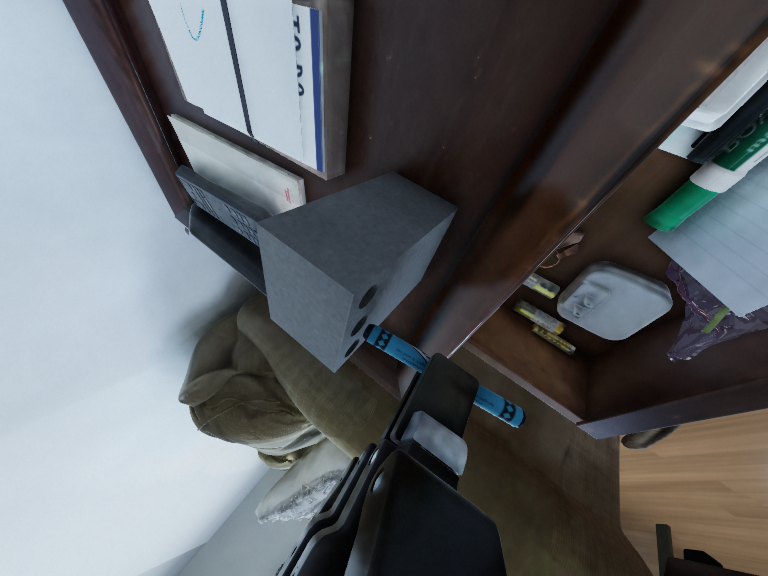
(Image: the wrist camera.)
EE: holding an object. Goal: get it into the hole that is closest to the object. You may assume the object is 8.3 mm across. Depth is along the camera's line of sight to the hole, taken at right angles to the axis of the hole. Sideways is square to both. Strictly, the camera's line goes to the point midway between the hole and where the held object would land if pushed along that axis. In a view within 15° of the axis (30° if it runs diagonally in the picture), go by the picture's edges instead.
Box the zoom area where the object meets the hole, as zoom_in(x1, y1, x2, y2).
zoom_in(330, 290, 430, 390)
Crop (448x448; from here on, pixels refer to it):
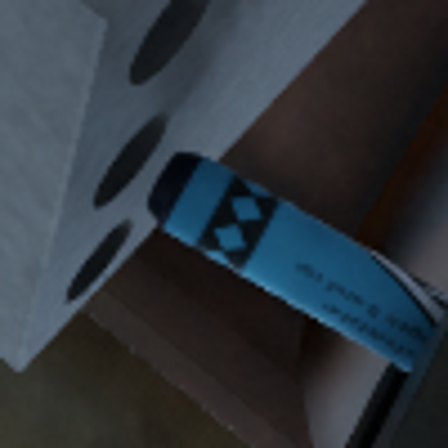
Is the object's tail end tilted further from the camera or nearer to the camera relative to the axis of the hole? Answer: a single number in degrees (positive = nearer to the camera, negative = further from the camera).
-9
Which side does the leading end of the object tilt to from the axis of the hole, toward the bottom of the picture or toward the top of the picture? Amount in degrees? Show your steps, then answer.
Leading end at (157, 176)
20 mm back along its center line: (333, 278)
If it were straight, that would be at (320, 302)
The difference has a component of 27.2 px toward the top of the picture
At about 10.51 px/mm, that's 27.2 / 10.51 = 2.6 mm
Its tail end leans asin(2.6 / 20) = 7° that way, so its leading end points toward the bottom of the picture
Answer: 7° down
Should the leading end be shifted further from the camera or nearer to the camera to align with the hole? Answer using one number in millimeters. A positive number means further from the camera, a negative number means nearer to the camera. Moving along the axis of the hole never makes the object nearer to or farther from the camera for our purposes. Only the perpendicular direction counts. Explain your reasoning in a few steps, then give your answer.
Leading end at (157, 176), hole at (131, 160)
Gap along the axis ≈ 2.5 mm
Pushed straight in, it lands at (137, 161)
Its miss has a component of 5.2 px further from the camera
Scale that way ≈ 2.29 px/mm
Offset = 5.2 / 2.29 = 2.3 mm
Answer: -2.3
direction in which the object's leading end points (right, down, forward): [-0.87, -0.49, 0.06]
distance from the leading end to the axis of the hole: 2.3 mm
